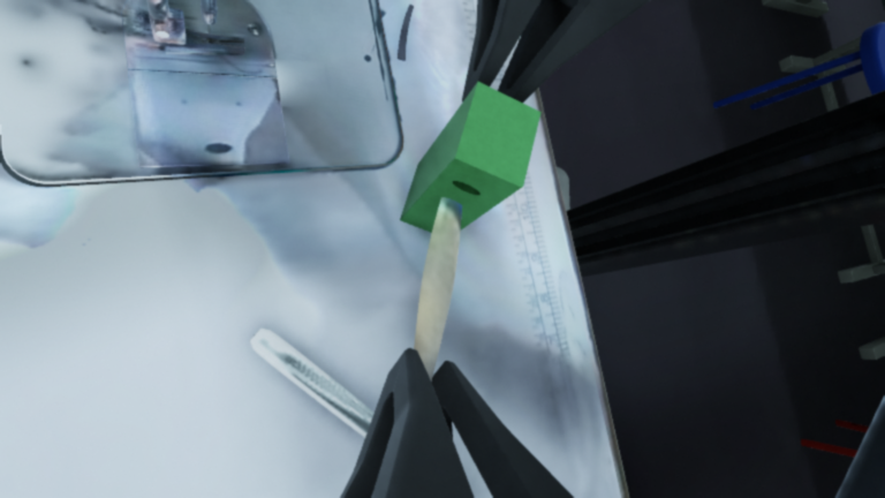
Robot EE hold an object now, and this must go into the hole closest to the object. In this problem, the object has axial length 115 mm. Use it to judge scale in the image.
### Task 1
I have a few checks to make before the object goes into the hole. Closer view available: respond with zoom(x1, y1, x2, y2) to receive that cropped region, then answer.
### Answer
zoom(370, 130, 530, 290)
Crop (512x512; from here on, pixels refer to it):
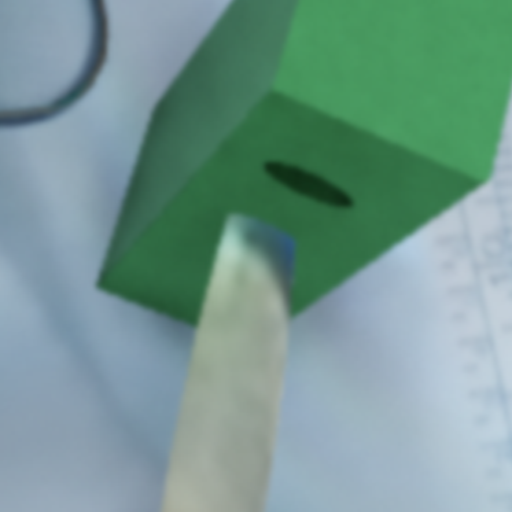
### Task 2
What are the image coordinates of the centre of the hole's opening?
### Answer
[308, 185]
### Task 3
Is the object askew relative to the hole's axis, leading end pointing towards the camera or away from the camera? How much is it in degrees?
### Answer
12° away
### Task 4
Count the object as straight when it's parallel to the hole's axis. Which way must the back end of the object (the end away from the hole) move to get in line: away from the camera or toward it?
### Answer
Away from the camera
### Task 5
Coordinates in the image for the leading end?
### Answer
[262, 231]
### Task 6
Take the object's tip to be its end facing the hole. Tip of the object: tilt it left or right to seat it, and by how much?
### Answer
Right by 5°
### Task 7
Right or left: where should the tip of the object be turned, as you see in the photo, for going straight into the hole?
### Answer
right
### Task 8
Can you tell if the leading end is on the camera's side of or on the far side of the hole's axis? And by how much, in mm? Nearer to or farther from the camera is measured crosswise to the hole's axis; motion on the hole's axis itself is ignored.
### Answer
4.1 mm to the camera's side
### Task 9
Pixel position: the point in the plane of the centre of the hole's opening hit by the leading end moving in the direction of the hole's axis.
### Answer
[282, 162]
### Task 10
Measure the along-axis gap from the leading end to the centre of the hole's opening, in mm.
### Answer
10.1
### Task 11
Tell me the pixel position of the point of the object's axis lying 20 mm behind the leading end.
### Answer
[238, 365]
